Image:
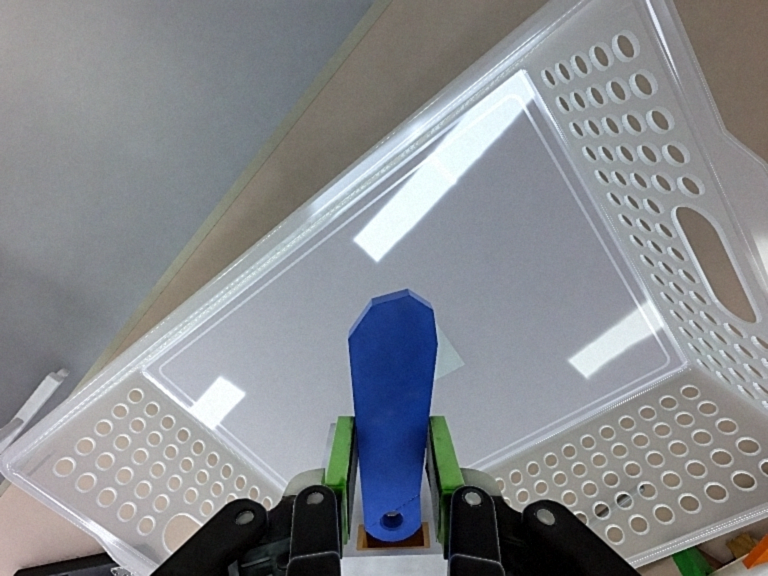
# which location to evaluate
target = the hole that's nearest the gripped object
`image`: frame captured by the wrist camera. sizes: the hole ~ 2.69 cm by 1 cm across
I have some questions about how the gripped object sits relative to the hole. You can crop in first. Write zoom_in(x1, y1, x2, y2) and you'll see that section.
zoom_in(300, 306, 570, 576)
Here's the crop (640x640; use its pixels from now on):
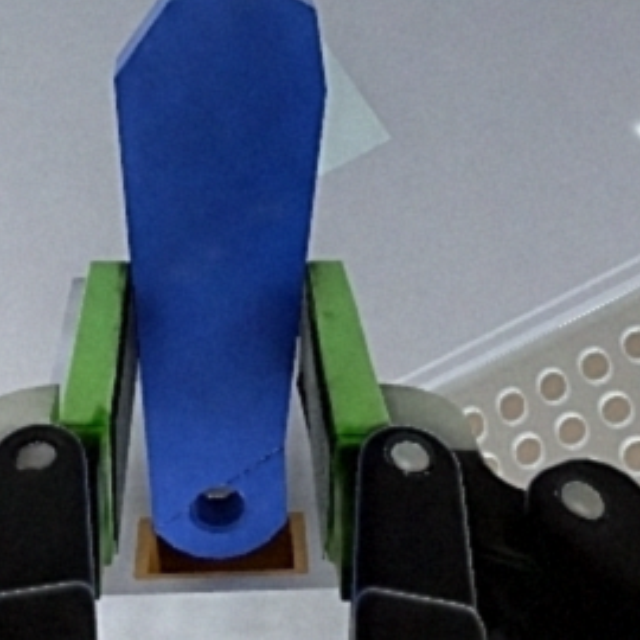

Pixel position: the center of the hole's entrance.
(220, 544)

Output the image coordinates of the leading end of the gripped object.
(218, 540)

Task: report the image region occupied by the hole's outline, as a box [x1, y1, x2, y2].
[147, 516, 294, 574]

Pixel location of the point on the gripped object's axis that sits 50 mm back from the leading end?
(218, 321)

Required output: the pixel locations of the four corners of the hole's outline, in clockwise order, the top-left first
(151, 522), (291, 516), (294, 569), (147, 574)

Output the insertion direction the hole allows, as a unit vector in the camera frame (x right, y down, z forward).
[0.09, 0.92, 0.38]

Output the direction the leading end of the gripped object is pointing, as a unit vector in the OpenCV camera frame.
[0.01, 0.95, 0.32]

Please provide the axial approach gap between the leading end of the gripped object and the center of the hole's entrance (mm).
2 mm

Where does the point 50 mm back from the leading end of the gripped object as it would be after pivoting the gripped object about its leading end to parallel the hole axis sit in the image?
(193, 336)

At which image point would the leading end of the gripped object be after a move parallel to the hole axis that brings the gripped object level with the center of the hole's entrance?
(219, 546)

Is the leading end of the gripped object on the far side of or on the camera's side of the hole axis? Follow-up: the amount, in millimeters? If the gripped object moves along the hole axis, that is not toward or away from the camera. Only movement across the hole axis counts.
0 mm

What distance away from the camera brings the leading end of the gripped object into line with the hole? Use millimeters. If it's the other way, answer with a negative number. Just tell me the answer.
0

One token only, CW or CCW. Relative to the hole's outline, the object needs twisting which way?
CW

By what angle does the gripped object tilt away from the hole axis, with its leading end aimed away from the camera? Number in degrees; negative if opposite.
-3

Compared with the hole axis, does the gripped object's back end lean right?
Yes

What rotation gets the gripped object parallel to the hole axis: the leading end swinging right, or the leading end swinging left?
Right

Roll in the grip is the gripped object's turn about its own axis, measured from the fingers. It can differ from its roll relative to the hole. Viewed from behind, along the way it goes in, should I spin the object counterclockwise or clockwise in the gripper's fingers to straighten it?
clockwise

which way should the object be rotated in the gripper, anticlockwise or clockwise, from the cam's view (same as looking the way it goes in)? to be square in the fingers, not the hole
clockwise

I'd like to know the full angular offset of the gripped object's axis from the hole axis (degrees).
6°
